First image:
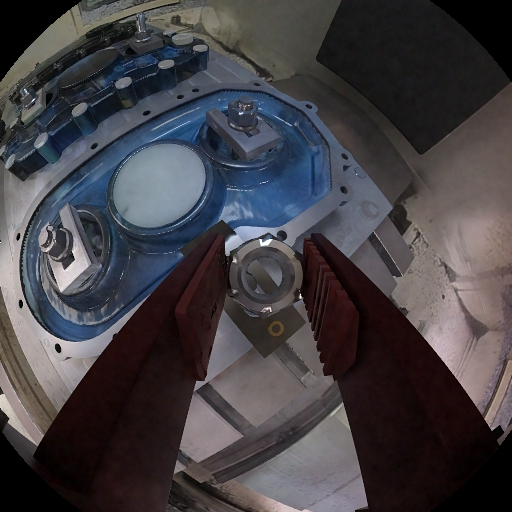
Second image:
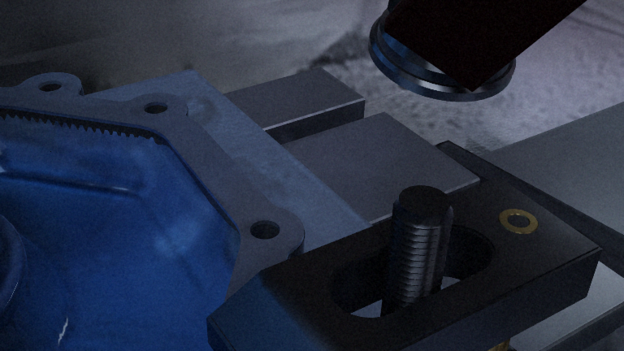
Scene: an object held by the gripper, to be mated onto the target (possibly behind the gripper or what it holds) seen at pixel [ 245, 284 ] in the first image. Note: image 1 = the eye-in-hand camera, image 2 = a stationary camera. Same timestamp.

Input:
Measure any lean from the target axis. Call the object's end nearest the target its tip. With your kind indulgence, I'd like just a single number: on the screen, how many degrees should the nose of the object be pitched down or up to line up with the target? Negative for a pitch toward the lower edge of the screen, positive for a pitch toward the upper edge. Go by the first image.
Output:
-6°
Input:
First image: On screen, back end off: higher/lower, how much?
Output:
Lower, 6°
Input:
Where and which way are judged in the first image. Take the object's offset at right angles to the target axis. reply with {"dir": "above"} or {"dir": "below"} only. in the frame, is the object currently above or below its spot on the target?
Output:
{"dir": "above"}
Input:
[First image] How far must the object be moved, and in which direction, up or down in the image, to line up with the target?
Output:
0.7 mm down
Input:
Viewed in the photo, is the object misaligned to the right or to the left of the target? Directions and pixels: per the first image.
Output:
Right
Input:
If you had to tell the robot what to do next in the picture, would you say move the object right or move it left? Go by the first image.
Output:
I'd say move it left.
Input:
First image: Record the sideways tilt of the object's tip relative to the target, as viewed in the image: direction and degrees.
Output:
Right, 10°
